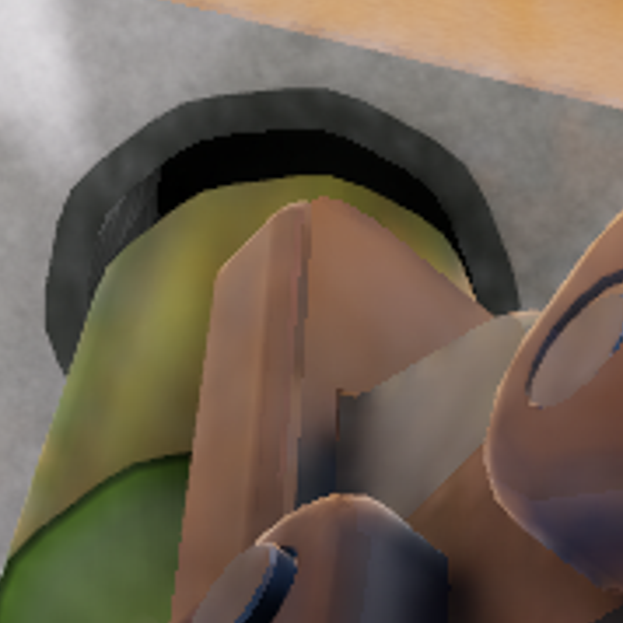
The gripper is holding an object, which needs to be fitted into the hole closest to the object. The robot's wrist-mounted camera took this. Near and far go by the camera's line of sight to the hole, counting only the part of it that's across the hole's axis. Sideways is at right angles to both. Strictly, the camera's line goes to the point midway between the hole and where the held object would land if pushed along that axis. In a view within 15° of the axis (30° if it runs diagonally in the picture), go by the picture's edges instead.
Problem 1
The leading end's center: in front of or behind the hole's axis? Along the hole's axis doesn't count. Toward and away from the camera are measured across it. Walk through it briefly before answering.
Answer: Leading end at (289, 366), hole at (282, 315)
Gap along the axis ≈ 8.8 mm
Pushed straight in, it lands at (309, 316)
Its miss has a component of 9.9 px toward the viewer
Scale that way ≈ 13.22 px/mm
Offset = 9.9 / 13.22 = 0.7 mm
=> In front
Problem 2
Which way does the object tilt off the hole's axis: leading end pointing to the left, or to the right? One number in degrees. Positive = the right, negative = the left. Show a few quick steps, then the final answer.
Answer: Leading end at (289, 366)
10 mm back along its center line: (280, 432)
If it were straight, that would be at (262, 429)
The difference has a component of 17.1 px to the right
At about 15.97 px/mm, that's 17.1 / 15.97 = 1.1 mm
Its back end leans asin(1.1 / 10) = 6° that way, so its leading end points to the left
=> -6
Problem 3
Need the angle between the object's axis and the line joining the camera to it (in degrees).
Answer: 24°
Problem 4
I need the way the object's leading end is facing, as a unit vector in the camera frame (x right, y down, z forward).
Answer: [0.03, -0.22, 0.98]
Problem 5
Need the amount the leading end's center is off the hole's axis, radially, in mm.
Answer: 1.9 mm
